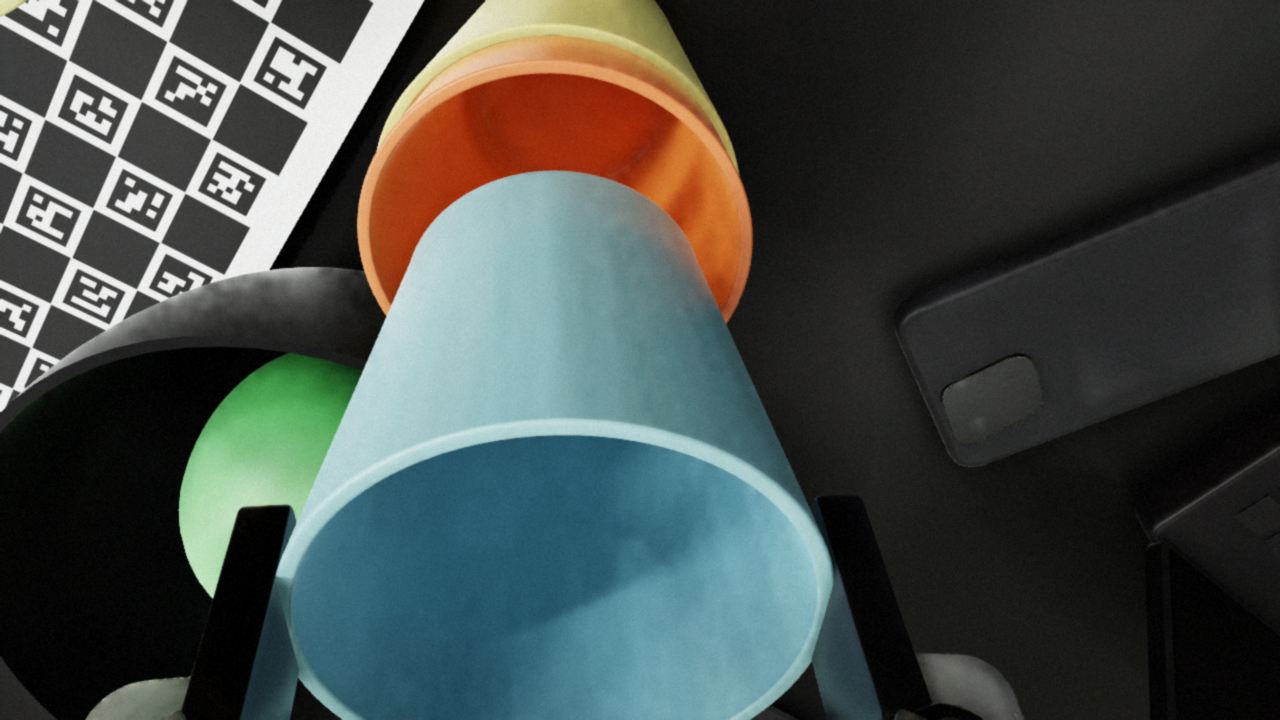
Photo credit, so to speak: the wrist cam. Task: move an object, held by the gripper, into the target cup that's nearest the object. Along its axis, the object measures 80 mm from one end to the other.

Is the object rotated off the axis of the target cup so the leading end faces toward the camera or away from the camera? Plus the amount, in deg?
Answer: Toward, 2°
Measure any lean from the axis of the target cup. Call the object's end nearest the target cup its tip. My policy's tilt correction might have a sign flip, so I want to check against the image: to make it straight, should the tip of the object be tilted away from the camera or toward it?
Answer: The tip should be tilted away from the camera.
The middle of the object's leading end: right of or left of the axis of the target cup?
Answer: Right
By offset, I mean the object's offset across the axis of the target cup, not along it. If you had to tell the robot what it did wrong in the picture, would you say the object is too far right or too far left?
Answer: I'd say it's too far right.
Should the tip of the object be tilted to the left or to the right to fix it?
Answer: The tip should be tilted to the right.
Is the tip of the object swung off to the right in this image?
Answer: No.
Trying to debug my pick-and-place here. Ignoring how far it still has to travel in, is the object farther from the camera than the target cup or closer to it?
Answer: Farther
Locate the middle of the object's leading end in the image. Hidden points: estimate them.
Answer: x=555, y=295
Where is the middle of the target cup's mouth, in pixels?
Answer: x=556, y=251
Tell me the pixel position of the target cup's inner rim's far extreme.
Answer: x=541, y=396
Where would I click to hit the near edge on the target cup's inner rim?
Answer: x=573, y=74
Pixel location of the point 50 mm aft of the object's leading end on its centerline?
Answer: x=557, y=474
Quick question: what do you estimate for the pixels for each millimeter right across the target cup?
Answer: 5.1
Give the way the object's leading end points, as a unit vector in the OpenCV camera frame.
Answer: [-0.07, -0.63, 0.78]
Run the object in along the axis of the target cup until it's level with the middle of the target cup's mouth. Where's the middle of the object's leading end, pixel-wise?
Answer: x=557, y=283
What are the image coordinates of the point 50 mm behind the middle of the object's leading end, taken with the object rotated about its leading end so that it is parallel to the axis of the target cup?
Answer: x=539, y=463
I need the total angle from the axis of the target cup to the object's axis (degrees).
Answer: 4°
